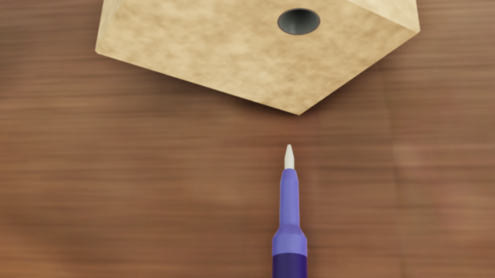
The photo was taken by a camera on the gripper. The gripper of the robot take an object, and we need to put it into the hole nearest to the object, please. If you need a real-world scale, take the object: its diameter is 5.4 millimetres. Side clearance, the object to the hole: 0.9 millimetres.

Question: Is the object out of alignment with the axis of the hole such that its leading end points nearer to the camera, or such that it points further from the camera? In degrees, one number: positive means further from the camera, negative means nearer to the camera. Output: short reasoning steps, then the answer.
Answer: If it were straight, the object would be seen about 65° from end-on
It's seen about 60° from end-on
Its tail end leans 65 - 60 = 5° nearer to the camera, so its leading end points further from the camera
Answer: 5
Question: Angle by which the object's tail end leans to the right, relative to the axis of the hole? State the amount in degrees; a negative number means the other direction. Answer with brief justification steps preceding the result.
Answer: Leading end at (289, 145)
20 mm back along its center line: (289, 258)
If it were straight, that would be at (290, 261)
The difference has a component of 1.1 px to the left
At about 6.5 px/mm, that's 1.1 / 6.5 = 0.2 mm
Its tail end leans asin(0.2 / 20) = 1° that way, so its leading end points to the right
Answer: -1
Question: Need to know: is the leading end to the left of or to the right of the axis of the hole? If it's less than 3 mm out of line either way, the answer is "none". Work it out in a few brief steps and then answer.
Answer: Leading end at (289, 145), hole at (298, 22)
Gap along the axis ≈ 23.7 mm
Pushed straight in, it lands at (287, 32)
Its miss has a component of 11.3 px to the left
Scale that way ≈ 5.32 px/mm
Offset = 11.3 / 5.32 = 2.1 mm
Answer: none
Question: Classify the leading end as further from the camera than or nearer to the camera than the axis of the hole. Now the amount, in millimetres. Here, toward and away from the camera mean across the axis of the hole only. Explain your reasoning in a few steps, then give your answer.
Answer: Leading end at (289, 145), hole at (298, 22)
Gap along the axis ≈ 23.7 mm
Pushed straight in, it lands at (287, 32)
Its miss has a component of 10.3 px further from the camera
Scale that way ≈ 3.31 px/mm
Offset = 10.3 / 3.31 = 3.1 mm
Answer: Further, 3.1 mm
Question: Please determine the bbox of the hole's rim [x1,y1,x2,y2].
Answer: [279, 9, 318, 33]
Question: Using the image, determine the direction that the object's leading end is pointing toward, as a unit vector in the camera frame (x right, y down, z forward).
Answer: [0.02, -0.86, 0.51]
